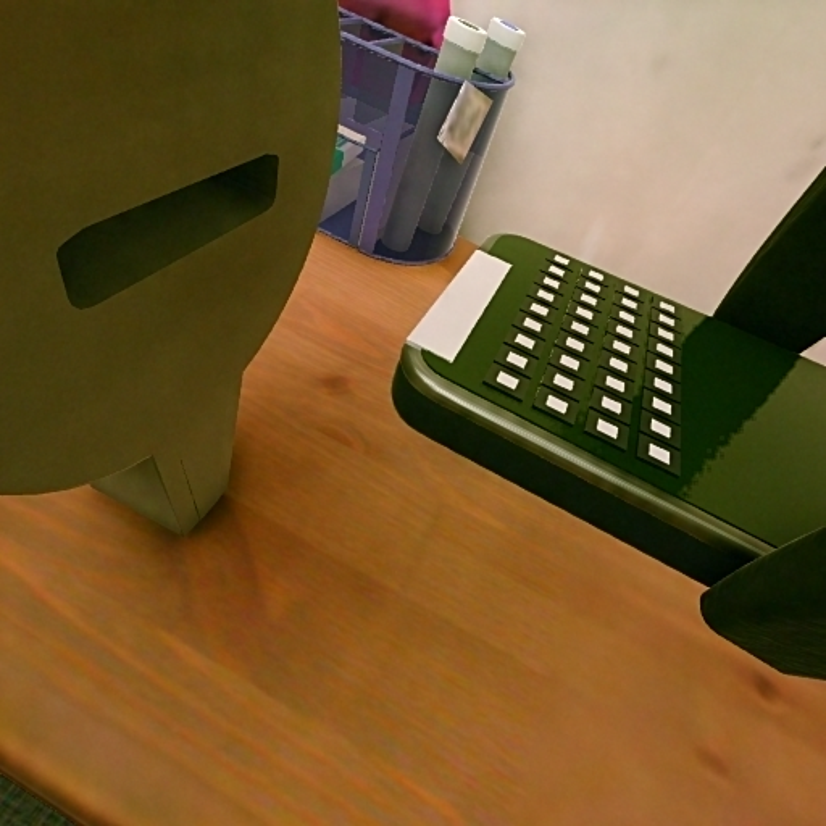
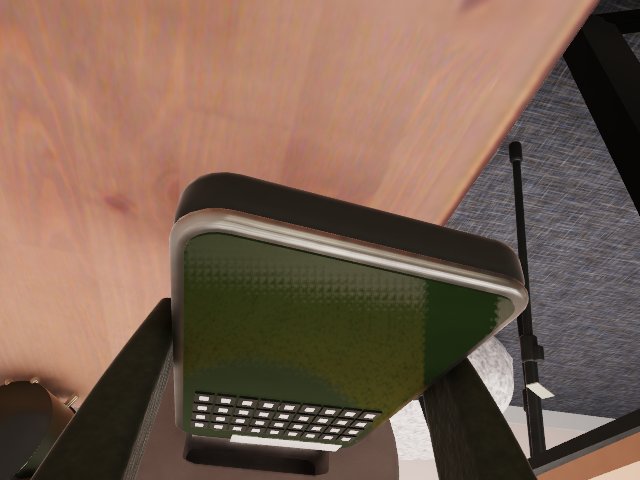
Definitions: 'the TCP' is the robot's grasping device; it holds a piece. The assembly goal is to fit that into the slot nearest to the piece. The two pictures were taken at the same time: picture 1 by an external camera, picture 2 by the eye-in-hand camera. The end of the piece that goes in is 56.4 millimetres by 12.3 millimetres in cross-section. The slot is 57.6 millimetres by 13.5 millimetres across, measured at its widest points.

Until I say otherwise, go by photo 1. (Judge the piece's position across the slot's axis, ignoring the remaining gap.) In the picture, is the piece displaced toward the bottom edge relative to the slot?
No

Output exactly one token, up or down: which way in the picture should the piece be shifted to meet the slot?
down

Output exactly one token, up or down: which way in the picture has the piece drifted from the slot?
up

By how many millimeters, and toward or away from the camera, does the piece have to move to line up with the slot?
2.4 mm away from the camera.

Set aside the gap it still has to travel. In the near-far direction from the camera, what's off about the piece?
It's too near the camera.
